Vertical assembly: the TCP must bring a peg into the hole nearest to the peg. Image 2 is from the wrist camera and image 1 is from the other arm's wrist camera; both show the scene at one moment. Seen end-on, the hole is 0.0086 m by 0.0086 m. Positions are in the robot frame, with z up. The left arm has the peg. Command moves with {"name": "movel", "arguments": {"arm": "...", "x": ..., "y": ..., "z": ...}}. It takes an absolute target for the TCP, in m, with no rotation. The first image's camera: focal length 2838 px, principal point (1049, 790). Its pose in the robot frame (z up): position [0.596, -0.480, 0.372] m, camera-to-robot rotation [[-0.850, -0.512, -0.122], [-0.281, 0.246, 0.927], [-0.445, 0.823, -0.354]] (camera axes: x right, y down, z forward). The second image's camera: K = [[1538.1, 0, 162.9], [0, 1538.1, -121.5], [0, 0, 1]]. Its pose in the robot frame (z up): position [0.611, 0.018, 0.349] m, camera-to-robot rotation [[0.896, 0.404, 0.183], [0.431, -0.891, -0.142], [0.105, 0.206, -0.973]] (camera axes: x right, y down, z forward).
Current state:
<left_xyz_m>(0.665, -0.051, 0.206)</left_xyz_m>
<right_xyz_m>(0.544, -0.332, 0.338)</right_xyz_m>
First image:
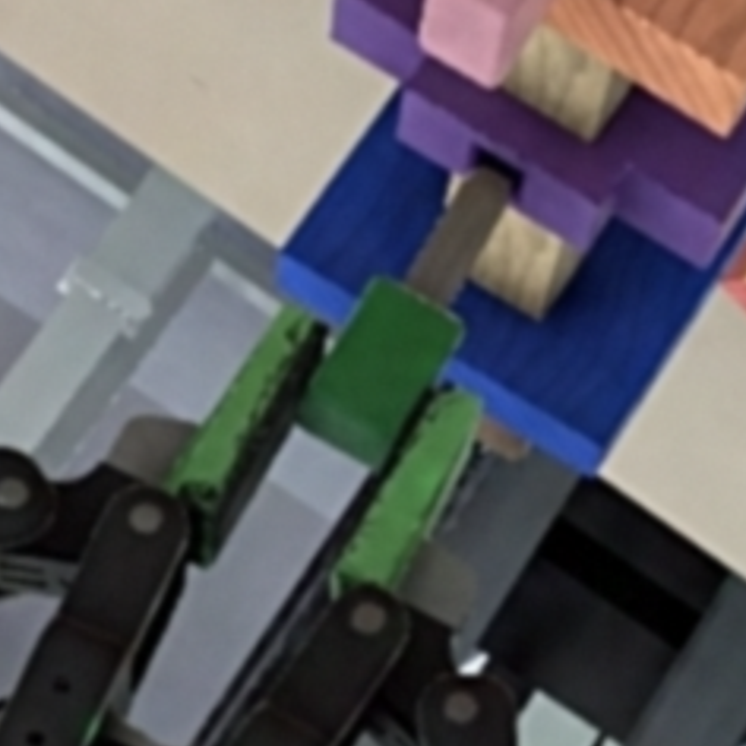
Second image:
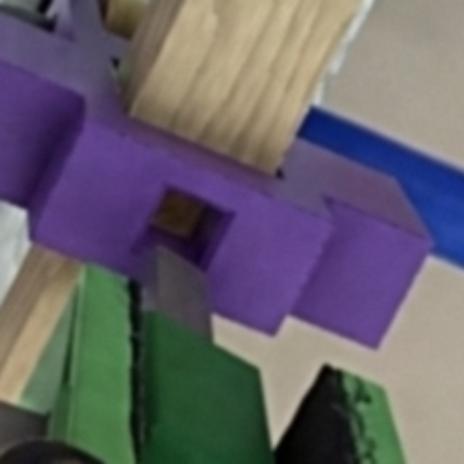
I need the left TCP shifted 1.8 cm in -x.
{"name": "movel", "arguments": {"arm": "left", "x": 0.647, "y": -0.051, "z": 0.206}}
